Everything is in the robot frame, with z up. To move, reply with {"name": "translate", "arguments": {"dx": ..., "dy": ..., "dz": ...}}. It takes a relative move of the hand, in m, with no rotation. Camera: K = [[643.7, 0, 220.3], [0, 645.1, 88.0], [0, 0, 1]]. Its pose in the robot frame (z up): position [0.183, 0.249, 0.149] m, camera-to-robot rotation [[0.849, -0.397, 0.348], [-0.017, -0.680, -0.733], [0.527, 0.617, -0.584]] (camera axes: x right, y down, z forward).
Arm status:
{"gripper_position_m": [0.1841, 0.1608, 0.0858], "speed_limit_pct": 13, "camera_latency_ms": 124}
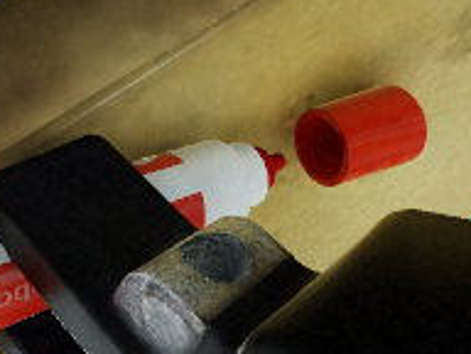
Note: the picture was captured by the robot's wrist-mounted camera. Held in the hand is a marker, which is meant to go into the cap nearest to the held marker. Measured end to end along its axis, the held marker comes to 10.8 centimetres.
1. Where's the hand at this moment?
[0.1841, 0.1608, 0.0858]
